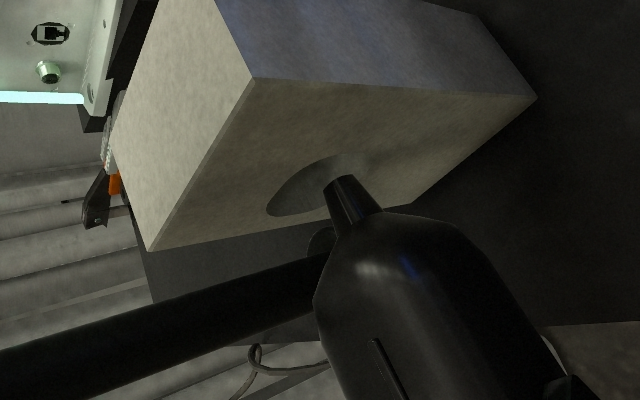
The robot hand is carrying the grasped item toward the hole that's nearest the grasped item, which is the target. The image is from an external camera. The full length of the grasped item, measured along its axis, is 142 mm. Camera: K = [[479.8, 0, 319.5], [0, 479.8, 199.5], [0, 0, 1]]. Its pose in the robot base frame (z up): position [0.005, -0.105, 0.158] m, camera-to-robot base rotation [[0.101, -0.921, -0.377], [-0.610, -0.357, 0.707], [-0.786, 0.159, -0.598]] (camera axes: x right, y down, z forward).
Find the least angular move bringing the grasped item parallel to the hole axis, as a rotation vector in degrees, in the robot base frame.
[-1, 1, 0]

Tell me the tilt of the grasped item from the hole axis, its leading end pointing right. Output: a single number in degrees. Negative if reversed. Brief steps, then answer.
Leading end at [338, 183]
50 mm back along its center line: [429, 349]
If it were straight, that would be at [426, 350]
The difference has a component of 3.5 px right
At about 4.02 px/mm, that's 3.5 / 4.02 = 0.9 mm
Its tail end leans asin(0.9 / 50) = 1° that way, so its leading end points left
Answer: -1

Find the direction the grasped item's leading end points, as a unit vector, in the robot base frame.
[0.61, 0.80, 0.02]

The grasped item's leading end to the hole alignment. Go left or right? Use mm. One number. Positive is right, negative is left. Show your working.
Leading end at [338, 183], hole at [320, 186]
Gap along the axis ≈ 2.8 mm
Pushed straight in, it lands at [334, 175]
Its miss has a component of 17.2 px right
Scale that way ≈ 3.48 px/mm
Offset = 17.2 / 3.48 = 4.9 mm
Answer: -4.9

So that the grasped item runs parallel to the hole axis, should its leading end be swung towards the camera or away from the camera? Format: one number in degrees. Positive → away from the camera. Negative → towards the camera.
1
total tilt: 1 degree
